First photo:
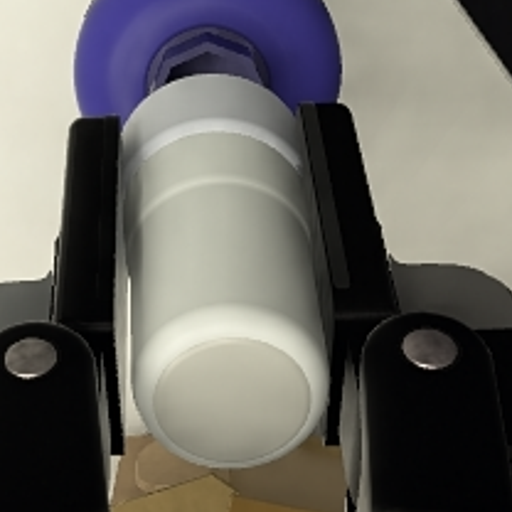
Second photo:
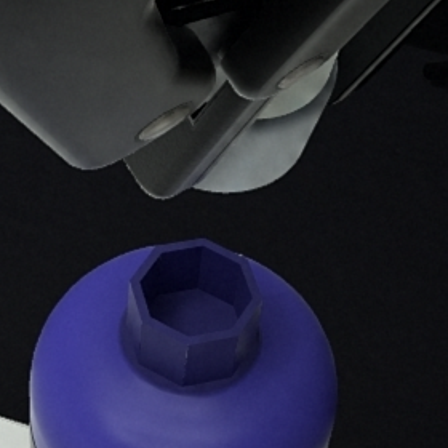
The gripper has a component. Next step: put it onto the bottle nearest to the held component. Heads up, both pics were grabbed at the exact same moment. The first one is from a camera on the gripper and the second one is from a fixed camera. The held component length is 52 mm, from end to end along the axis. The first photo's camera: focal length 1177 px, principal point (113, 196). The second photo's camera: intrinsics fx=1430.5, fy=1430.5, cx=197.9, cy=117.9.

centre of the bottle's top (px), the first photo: (208, 103)
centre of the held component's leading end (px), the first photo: (210, 158)
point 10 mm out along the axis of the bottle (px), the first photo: (209, 116)
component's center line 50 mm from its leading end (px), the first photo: (231, 393)
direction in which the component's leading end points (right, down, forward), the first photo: [0.03, -0.48, 0.88]
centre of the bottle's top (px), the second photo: (196, 290)
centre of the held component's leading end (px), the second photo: (213, 111)
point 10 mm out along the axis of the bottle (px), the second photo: (201, 248)
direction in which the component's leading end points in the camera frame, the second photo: [-0.21, 0.56, 0.80]
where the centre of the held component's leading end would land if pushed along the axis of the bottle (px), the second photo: (191, 287)
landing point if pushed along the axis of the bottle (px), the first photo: (206, 98)
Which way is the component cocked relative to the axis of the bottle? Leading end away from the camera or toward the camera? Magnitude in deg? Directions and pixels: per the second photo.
away, 8°
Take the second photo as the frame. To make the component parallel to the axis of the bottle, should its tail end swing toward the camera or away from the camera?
away
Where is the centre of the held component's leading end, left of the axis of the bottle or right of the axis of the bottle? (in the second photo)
left
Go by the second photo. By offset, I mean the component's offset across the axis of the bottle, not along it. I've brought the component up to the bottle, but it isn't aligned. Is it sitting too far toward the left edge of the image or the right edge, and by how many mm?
The left edge, 0.8 mm
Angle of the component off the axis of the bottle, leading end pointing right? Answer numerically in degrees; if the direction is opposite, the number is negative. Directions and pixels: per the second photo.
-9
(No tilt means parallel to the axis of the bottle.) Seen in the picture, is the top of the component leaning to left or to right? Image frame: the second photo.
right
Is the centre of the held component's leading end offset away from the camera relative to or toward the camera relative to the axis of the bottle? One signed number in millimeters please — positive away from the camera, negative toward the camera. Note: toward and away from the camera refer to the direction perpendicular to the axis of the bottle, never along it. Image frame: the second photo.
0.3
